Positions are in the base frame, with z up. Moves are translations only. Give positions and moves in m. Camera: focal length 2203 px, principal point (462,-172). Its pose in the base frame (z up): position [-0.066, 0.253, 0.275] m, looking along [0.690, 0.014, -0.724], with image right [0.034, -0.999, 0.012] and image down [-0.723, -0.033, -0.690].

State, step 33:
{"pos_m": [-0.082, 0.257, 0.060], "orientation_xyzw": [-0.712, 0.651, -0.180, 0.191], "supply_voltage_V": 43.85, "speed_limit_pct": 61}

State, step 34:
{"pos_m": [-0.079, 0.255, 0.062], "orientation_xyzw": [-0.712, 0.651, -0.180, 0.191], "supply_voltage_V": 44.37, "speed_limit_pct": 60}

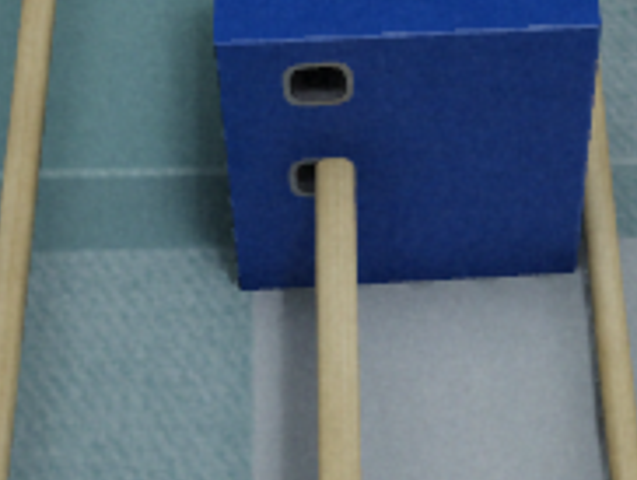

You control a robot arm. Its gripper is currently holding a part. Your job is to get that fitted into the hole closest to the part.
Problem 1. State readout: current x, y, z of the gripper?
[-0.079, 0.255, 0.062]
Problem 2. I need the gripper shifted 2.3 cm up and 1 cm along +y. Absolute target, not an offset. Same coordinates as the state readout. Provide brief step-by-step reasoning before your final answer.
Now at [-0.079, 0.255, 0.062]
Move by [0.000, 0.010, 0.023]
x: -0.079 + 0.000 = -0.079
y: 0.255 + 0.010 = 0.265
z: 0.062 + 0.023 = 0.085
Answer: [-0.079, 0.265, 0.085]
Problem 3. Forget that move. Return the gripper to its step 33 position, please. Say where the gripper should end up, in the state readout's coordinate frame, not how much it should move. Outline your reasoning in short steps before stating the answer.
Now at [-0.079, 0.255, 0.062]
Move by [-0.003, 0.002, -0.002]
x: -0.079 - 0.003 = -0.082
y: 0.255 + 0.002 = 0.257
z: 0.062 - 0.002 = 0.060
Answer: [-0.082, 0.257, 0.060]
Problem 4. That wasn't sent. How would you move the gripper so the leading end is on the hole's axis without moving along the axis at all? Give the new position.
[-0.079, 0.257, 0.057]
